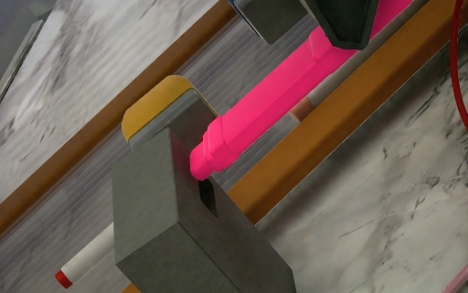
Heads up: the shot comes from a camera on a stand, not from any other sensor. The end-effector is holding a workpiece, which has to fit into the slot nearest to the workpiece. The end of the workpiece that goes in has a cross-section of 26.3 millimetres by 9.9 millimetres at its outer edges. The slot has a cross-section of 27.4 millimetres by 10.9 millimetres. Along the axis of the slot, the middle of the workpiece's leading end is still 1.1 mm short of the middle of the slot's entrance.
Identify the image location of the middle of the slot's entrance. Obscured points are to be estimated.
(206, 192)

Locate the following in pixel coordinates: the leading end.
(193, 169)

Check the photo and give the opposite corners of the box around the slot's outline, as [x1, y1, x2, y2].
[196, 165, 217, 219]

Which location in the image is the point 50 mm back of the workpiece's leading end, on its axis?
(289, 82)

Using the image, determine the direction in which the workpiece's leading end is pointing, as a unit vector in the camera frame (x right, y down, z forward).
[-0.72, 0.64, 0.26]

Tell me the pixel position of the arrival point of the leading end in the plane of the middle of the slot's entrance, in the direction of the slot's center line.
(191, 170)

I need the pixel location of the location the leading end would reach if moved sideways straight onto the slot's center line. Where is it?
(209, 190)

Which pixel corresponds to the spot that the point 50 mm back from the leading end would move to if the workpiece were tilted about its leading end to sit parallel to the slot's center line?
(301, 95)

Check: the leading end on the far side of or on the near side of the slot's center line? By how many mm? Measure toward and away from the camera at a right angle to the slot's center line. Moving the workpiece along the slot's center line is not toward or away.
Near side, 1 mm

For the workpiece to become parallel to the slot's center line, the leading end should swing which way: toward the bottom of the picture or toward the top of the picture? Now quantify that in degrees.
Up, 7.1°

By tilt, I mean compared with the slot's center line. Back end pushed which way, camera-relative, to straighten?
Away from the camera.

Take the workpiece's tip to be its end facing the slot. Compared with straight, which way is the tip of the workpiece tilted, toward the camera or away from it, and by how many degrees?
Away from the camera, 2.4°

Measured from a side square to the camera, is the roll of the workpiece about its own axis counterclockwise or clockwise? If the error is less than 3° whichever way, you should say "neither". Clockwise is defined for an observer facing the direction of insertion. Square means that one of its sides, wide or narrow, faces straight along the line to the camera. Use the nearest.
Counterclockwise

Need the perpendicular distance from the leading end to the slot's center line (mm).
10 mm
